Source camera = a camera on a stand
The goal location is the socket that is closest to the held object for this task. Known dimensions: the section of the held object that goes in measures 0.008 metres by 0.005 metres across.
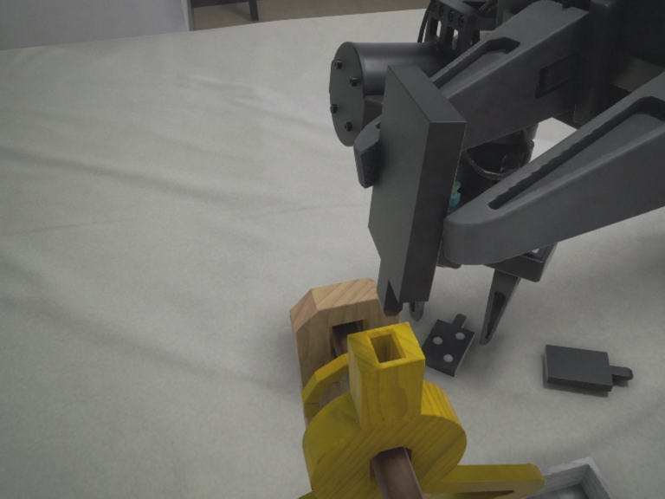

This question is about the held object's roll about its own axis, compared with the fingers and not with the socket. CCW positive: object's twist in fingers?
-21°

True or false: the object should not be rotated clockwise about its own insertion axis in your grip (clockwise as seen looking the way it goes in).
True

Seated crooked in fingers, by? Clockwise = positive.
+21°

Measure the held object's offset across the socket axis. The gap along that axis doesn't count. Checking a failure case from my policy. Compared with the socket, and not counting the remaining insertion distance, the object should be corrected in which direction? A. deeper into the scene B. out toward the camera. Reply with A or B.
A

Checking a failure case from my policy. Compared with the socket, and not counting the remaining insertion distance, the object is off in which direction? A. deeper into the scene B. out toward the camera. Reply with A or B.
B

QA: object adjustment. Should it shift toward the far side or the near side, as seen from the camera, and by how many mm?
Far side, 1 mm

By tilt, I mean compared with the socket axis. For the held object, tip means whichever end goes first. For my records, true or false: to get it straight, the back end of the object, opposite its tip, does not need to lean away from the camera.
True

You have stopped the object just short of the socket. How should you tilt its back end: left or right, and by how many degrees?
Left, 6°
